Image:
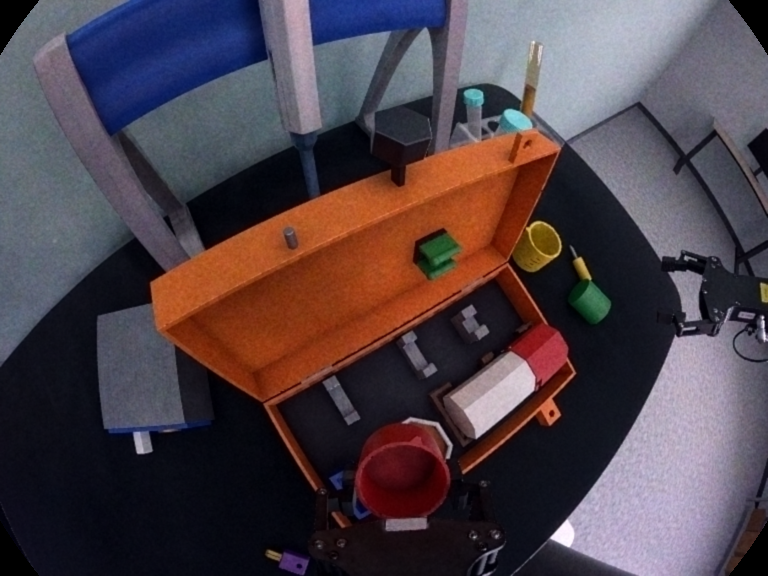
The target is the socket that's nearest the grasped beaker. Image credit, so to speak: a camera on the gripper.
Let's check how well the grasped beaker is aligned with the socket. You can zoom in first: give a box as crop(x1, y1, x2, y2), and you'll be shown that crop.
crop(280, 340, 510, 570)
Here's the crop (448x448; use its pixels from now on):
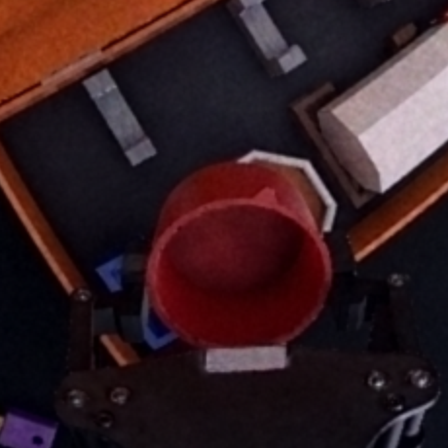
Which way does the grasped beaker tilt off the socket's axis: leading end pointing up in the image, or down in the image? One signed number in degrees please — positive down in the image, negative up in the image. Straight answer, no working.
-10.2
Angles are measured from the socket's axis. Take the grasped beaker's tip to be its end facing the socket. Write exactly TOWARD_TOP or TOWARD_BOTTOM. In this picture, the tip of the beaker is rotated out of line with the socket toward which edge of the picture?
TOWARD_TOP
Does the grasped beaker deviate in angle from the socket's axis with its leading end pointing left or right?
right
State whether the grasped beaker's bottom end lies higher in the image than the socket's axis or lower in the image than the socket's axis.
higher
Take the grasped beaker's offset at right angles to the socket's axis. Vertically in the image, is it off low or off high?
High
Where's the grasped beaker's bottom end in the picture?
[234, 232]
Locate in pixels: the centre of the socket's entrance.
[266, 222]
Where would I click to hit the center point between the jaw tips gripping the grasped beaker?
[237, 264]
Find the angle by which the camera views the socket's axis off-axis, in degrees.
17.5
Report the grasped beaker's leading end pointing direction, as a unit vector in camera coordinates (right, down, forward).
[0.02, 0.17, 0.98]
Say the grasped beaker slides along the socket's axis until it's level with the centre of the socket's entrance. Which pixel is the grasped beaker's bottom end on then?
[209, 207]
